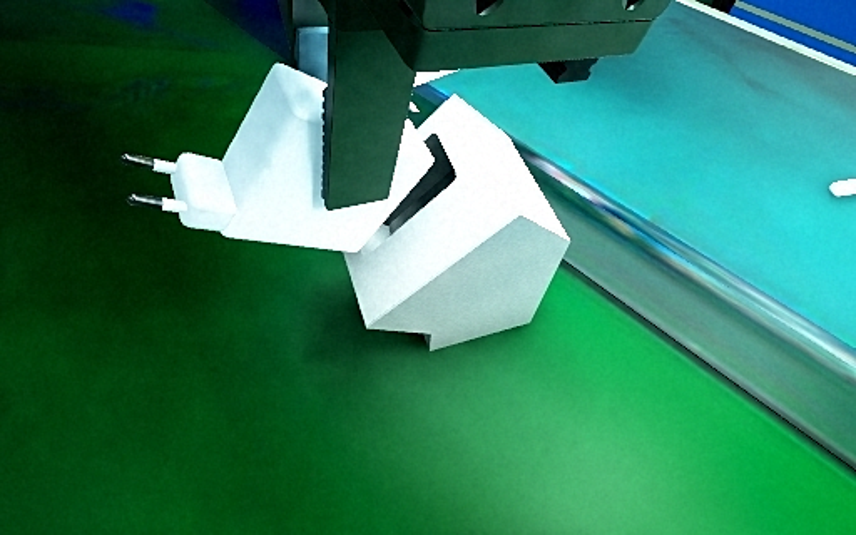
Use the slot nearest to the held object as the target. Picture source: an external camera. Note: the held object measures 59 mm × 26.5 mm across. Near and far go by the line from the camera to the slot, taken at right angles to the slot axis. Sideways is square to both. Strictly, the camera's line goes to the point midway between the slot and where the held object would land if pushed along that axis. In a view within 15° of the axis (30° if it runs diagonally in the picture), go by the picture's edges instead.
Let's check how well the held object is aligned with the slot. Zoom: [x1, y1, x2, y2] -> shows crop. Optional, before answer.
[10, 0, 520, 510]
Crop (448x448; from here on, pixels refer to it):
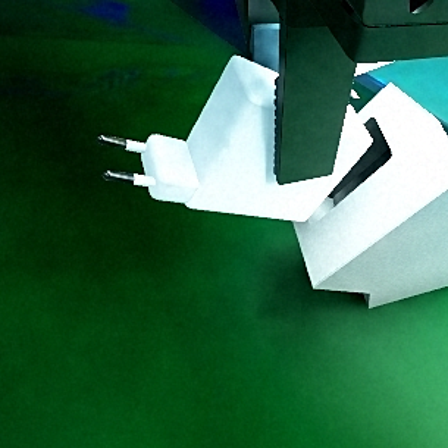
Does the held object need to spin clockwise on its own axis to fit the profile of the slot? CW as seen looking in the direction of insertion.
Yes
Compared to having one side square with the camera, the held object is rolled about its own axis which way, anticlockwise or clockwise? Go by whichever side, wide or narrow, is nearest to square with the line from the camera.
Clockwise
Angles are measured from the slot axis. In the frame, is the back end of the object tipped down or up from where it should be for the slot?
down
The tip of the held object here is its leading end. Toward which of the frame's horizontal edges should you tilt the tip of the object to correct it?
Toward the bottom edge
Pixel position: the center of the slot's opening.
[340, 172]
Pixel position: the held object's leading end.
[328, 166]
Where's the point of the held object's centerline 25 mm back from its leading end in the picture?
[287, 156]
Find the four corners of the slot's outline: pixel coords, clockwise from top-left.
[296, 186], [373, 114], [394, 156], [310, 227]
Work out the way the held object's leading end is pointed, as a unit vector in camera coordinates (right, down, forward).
[0.67, 0.07, 0.74]
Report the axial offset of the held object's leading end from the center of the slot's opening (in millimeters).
8.6
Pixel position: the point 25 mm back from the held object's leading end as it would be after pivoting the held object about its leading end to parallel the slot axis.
[289, 150]
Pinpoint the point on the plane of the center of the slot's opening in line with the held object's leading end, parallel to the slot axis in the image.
[340, 171]
